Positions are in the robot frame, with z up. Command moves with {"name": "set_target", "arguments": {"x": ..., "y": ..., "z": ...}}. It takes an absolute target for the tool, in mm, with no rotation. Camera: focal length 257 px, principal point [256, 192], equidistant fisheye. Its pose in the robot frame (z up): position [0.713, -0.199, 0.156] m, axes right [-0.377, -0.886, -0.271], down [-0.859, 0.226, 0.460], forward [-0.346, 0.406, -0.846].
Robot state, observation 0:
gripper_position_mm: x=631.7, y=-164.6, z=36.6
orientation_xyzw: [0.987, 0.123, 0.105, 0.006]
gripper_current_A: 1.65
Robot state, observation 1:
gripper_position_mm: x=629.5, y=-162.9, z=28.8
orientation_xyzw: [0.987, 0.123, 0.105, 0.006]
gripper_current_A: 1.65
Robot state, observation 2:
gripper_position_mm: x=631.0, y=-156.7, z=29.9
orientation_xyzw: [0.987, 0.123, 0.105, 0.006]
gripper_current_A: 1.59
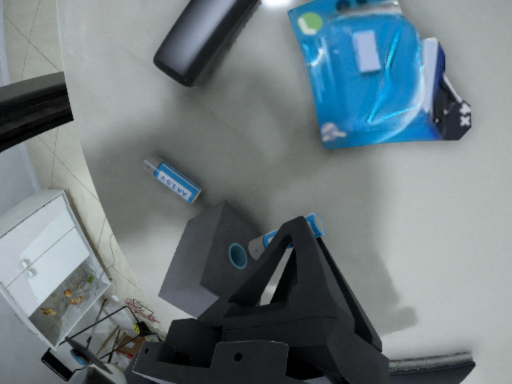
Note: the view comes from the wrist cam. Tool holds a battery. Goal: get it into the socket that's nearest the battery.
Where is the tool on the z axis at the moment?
29.9 mm
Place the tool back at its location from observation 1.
{"name": "set_target", "arguments": {"x": 629.5, "y": -162.9, "z": 28.8}}
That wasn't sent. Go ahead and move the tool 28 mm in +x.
{"name": "set_target", "arguments": {"x": 659.0, "y": -156.7, "z": 29.9}}
